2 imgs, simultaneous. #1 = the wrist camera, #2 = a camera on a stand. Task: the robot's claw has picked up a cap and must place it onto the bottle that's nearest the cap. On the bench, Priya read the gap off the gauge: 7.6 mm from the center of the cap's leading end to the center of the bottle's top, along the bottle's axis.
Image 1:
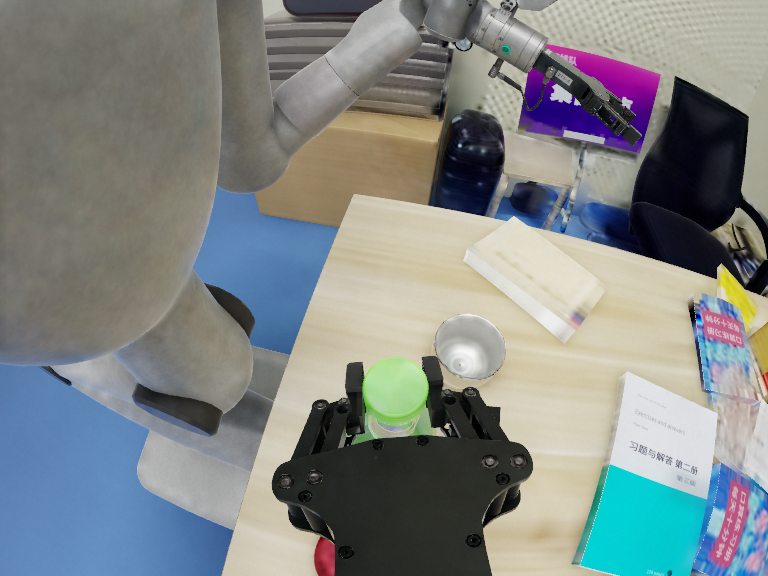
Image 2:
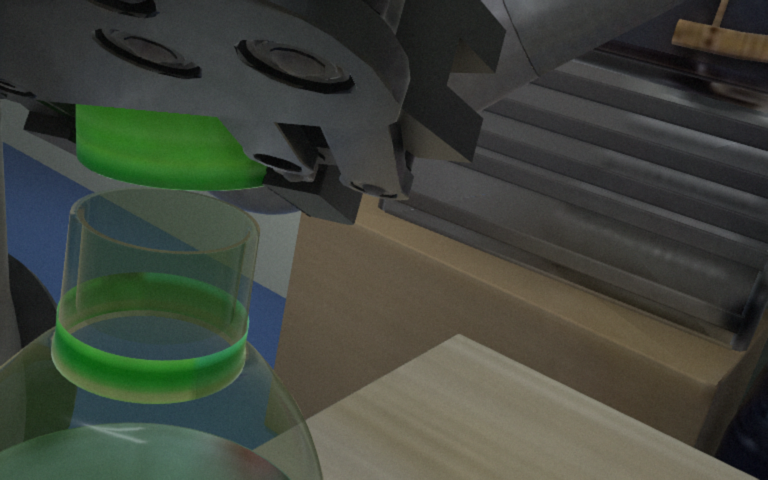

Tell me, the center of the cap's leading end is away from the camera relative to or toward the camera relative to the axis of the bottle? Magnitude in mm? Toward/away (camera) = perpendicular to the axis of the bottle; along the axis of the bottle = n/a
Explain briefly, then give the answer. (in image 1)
Image 1: bottom at [395, 396], bottle at [395, 410]
Image 2: bottom at [193, 157], bottle at [168, 218]
Let g be the gap along the axis, d the offset away from image 1's camera, and s the offset to the right in image 1
s ≈ -1.8 mm
In image 1 it looks 6.7 mm out along the axis: 0.29 g + 0.96 d + 0.02 s = 6.7
In image 2 it looks 8.7 mm out along the axis: 0.93 g + 0.24 d - 0.27 s = 8.7
Solving: g = 7.6 mm, d = 4.7 mm
Final answer: 4.7 mm away

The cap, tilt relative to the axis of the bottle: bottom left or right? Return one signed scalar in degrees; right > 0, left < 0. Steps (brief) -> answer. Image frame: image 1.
Bottom at [395, 396]
10 mm back along its center line: [394, 390]
If it were straight, that would be at [396, 390]
The difference has a component of 1.6 px left
At about 2.17 px/mm, that's 1.6 / 2.17 = 0.7 mm
Its back end leans asin(0.7 / 10) = 4° that way, so its bottom points right
Final answer: +4

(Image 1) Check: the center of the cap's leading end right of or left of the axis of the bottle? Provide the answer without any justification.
left

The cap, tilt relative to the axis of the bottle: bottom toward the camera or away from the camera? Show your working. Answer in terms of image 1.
If it were straight, the cap would be seen about 19° from end-on
It's seen about 16° from end-on
Its back end leans 19 - 16 = 3° toward the camera, so its bottom points away from the camera
Final answer: away
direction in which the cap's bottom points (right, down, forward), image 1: [0.05, 0.56, 0.83]
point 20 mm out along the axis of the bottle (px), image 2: [184, 72]
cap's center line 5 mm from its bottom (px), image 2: [194, 122]
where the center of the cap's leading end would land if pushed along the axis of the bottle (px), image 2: [187, 209]
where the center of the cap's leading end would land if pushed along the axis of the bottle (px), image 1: [394, 401]

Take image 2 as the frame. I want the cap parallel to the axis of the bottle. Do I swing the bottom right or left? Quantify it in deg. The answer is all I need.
5° left
